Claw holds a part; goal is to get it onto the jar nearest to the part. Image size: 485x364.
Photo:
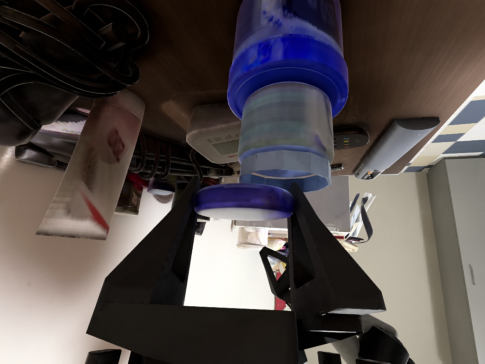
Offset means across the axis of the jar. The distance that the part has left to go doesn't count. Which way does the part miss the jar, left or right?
left
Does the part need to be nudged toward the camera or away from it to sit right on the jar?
Toward it
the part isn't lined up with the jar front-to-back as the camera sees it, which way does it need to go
forward, toward the camera
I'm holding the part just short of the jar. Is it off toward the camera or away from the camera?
It's off away from the camera.
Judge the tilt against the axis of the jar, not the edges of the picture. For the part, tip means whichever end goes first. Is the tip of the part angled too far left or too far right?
Too far left
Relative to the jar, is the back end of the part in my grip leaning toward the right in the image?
Yes
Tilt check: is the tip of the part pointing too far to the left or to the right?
left
